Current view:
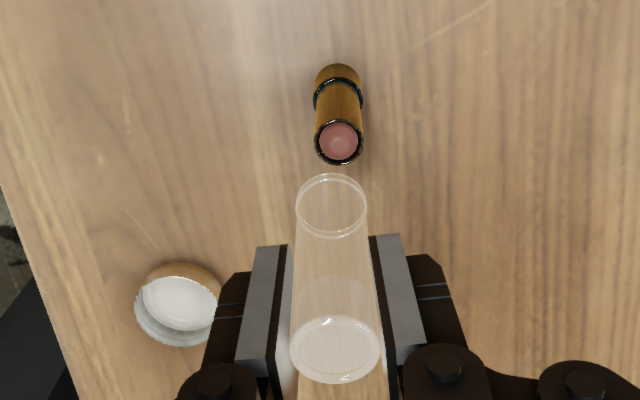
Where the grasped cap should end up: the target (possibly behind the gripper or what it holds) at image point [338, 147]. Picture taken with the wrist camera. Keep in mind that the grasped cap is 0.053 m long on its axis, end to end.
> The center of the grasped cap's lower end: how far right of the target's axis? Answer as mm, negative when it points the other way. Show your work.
Leading end at [331, 203], target at [338, 147]
Gap along the axis ≈ 27.5 mm
Pushed straight on, it lands at [331, 160]
Its miss has a component of 7.4 px left
Scale that way ≈ 3.39 px/mm
Offset = 7.4 / 3.39 = 2.2 mm
=> -2.2

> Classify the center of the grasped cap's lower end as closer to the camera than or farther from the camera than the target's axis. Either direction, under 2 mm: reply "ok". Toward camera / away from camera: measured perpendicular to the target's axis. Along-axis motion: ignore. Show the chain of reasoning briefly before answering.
Leading end at [331, 203], target at [338, 147]
Gap along the axis ≈ 27.5 mm
Pushed straight on, it lands at [331, 160]
Its miss has a component of 13.6 px farther from the camera
Scale that way ≈ 3.13 px/mm
Offset = 13.6 / 3.13 = 4.3 mm
=> farther

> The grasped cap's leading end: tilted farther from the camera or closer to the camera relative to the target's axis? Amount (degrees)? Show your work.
Leading end at [331, 203]
50 mm back along its center line: [334, 343]
If it were straight, that would be at [330, 327]
The difference has a component of 16.6 px farther from the camera
At about 4.23 px/mm, that's 16.6 / 4.23 = 3.9 mm
Its back end leans asin(3.9 / 50) = 4° that way, so its leading end points closer to the camera
=> 4 deg closer

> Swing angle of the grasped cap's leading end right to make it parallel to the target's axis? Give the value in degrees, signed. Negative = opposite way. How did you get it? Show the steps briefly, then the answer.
Leading end at [331, 203]
50 mm back along its center line: [334, 343]
If it were straight, that would be at [330, 327]
The difference has a component of 4.6 px right
At about 5.35 px/mm, that's 4.6 / 5.35 = 0.9 mm
Its back end leans asin(0.9 / 50) = 1° that way, so its leading end points left
=> 1
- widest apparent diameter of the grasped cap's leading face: 70 px
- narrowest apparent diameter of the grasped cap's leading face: 59 px
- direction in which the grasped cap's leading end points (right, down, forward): [0.00, -0.52, 0.85]
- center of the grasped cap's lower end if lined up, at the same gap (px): [339, 188]
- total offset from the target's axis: 4.9 mm
